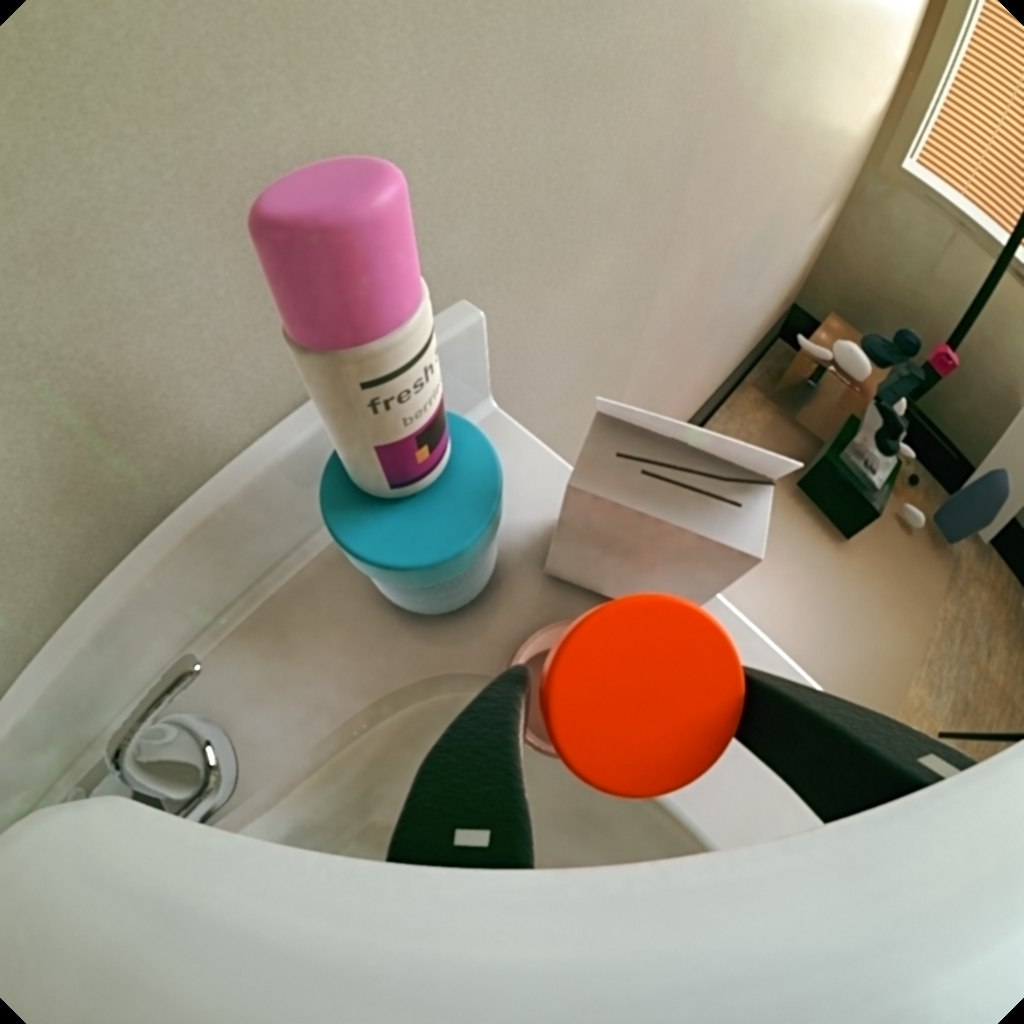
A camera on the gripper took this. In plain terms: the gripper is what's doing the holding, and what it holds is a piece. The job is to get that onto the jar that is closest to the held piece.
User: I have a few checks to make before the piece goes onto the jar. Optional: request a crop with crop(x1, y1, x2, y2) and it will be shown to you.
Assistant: crop(450, 550, 820, 920)
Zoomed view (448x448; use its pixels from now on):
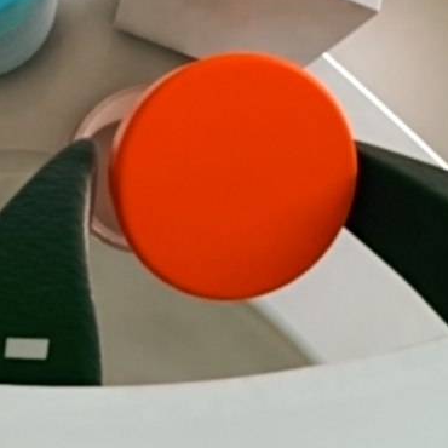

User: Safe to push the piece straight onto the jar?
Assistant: Not yet. Tilt the piece's tail end 11 deg toward the top of the picture, pivoting on its leading end. Move the piece 10.7 mm to the left and 5.4 mm toward the top of the picture. Then guide it straight on.

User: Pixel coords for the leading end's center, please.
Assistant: (222, 172)

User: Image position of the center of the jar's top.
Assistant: (155, 166)

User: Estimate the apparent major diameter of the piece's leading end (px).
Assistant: 228

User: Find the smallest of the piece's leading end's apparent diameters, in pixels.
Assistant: 214

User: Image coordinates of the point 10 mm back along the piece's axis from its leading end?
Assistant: (234, 176)

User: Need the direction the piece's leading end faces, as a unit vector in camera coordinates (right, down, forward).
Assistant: [-0.01, 0.26, 0.97]

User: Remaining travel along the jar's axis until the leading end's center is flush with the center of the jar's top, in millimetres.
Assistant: Hard to tell from nearly end-on: roughly 28 to 47 mm. A side view would help.
